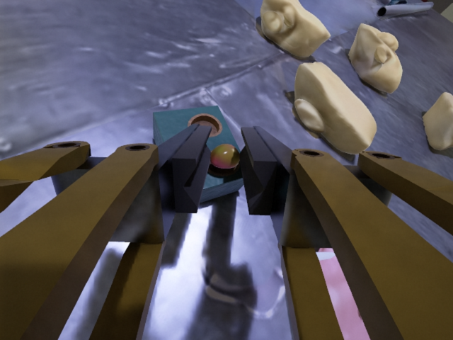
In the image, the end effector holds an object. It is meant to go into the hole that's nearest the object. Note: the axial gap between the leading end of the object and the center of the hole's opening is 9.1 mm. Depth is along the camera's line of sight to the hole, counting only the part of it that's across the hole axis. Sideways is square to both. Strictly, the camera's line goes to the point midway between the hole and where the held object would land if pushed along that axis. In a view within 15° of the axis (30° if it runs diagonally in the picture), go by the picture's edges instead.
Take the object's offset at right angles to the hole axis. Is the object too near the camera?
Yes
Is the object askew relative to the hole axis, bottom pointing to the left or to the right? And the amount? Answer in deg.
right, 1°
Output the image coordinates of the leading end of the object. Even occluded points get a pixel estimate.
(223, 159)
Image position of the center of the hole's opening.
(221, 162)
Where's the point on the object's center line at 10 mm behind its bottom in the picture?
(228, 150)
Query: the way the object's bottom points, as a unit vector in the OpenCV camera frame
[-0.28, 0.46, 0.84]
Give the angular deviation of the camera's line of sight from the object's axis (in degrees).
35°
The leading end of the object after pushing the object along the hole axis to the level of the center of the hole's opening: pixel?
(220, 165)
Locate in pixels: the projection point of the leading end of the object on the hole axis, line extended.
(225, 156)
